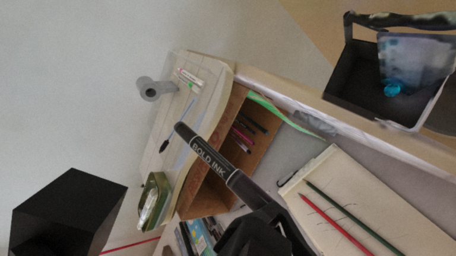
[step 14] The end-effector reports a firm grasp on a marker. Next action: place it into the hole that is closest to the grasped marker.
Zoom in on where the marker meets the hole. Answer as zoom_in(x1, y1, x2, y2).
zoom_in(130, 60, 240, 170)
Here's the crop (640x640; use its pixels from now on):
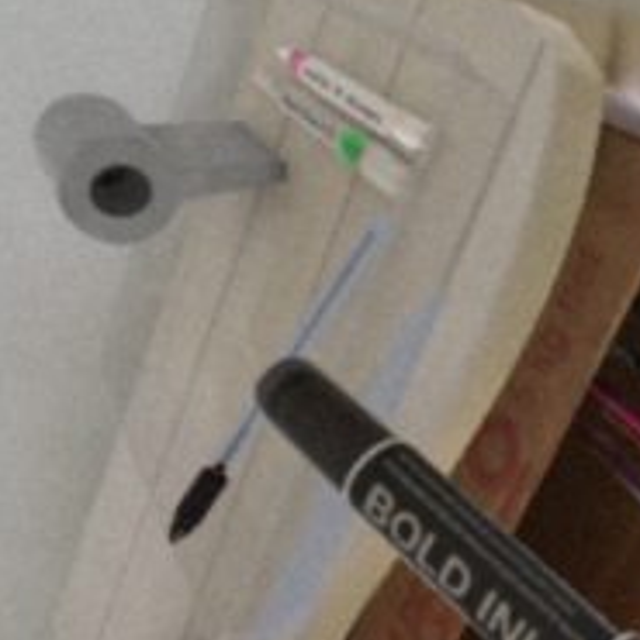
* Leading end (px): (279, 379)
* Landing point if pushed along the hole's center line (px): (125, 165)
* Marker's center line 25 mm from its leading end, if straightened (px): (321, 438)
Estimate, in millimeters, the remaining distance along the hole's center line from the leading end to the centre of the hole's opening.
Unclear at this size: probably 128 to 164 mm. A closer look would help.
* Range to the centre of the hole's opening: 35.0 cm
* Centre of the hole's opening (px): (121, 191)
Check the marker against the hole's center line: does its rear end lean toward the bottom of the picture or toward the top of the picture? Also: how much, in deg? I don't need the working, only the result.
13 degrees down
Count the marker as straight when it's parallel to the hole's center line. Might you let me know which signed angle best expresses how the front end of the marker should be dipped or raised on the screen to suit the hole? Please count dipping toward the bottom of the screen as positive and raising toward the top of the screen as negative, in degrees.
+13°
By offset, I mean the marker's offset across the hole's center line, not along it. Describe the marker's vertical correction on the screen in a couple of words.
Move it down
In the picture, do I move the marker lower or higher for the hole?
Move it lower in the picture.
